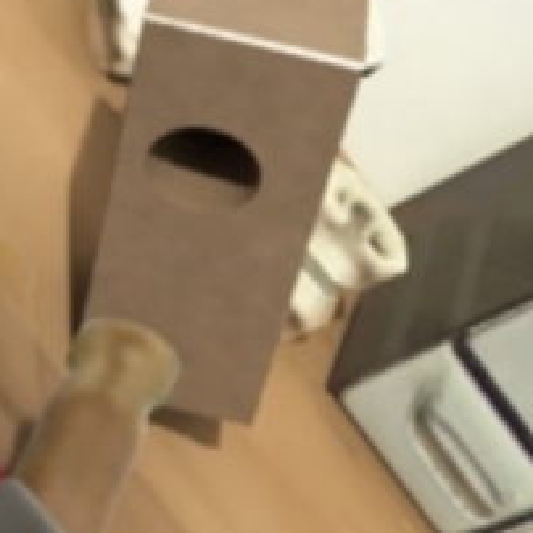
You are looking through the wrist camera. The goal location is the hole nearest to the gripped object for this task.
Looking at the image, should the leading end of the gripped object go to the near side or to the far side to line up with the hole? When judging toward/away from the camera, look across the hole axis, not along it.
far side
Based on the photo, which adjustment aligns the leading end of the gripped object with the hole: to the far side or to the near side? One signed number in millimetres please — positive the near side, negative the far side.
-7.2
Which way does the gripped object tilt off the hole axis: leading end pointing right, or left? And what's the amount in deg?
right, 8 degrees
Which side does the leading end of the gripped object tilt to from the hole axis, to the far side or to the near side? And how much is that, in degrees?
near side, 4 degrees
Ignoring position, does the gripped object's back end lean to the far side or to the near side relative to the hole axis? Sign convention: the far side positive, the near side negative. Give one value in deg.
+4
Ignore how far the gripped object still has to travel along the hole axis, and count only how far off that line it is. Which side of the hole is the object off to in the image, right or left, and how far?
Left, 5.0 mm
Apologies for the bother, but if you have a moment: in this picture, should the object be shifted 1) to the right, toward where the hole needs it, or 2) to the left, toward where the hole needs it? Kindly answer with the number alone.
1
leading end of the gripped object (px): (129,348)
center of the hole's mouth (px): (202,171)
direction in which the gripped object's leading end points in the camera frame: [0.28, -0.57, 0.77]
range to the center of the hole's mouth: 24.9 cm
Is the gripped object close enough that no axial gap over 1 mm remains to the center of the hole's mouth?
no
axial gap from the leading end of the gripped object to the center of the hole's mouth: 50.9 mm
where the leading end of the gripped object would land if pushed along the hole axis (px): (181,132)
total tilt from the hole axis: 9 degrees
